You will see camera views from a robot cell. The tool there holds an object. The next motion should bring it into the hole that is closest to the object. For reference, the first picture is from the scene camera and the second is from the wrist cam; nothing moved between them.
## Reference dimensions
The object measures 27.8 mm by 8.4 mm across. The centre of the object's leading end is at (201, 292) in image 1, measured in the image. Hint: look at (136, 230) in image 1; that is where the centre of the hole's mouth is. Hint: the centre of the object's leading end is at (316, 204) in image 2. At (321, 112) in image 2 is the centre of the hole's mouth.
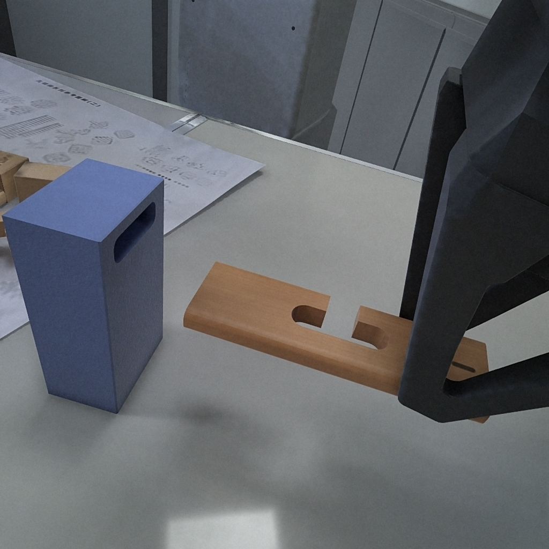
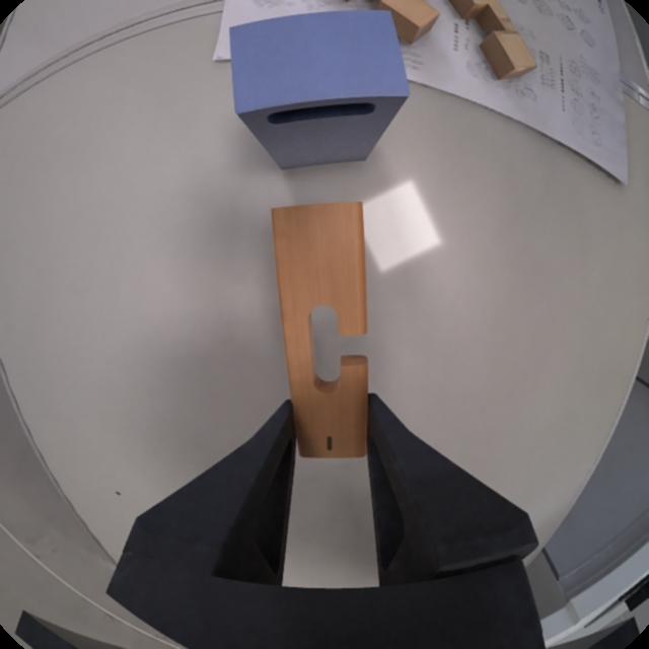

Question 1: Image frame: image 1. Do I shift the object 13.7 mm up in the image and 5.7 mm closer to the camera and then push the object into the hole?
Not yet. Swing the object's tail end 3° farther from the camera, pivoting on its leading end. Turn it 5° clockwise, as seen from its tail end. Then make that move, and guide it straight in.
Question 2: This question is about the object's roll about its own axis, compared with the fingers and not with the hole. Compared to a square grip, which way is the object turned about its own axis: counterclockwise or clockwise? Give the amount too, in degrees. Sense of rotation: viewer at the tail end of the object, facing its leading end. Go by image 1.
3° counterclockwise
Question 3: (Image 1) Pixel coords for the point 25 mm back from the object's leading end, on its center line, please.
(273, 315)
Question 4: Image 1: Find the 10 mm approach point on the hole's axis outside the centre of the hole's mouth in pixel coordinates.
(165, 238)
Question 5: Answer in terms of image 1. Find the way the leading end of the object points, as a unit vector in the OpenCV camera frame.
[-0.95, -0.29, 0.11]
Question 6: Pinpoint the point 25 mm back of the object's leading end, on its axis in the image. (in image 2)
(321, 284)
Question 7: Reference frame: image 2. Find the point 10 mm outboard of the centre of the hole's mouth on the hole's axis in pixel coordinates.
(325, 146)
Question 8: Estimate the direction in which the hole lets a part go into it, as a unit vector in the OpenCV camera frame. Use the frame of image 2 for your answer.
[-0.12, -0.94, -0.31]
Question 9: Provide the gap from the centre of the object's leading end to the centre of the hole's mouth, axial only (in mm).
24.5
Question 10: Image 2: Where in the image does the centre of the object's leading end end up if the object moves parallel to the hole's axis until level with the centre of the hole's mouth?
(306, 130)
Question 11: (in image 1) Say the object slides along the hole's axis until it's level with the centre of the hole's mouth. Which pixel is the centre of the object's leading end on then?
(131, 273)
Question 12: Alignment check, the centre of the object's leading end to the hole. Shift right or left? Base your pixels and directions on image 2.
right
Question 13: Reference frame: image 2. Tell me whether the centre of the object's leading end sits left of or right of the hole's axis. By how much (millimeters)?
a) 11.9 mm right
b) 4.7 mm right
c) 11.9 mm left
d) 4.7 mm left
d
